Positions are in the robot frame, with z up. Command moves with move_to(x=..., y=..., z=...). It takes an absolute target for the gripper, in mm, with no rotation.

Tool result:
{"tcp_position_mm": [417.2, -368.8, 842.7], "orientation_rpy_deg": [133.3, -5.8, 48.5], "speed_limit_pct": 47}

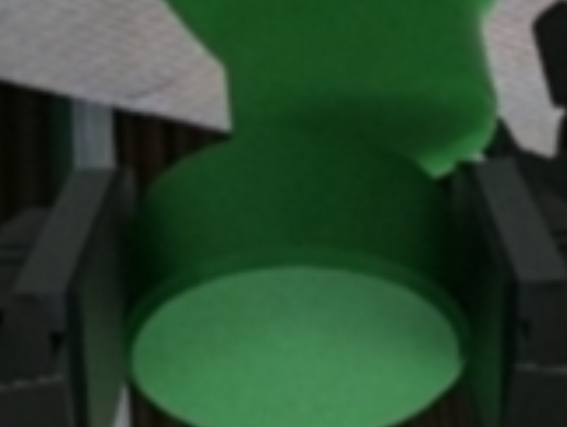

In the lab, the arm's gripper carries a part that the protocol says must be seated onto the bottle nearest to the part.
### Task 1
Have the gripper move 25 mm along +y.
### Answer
move_to(x=417.2, y=-343.8, z=842.7)
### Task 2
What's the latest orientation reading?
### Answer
[133.3, -5.8, 48.5]
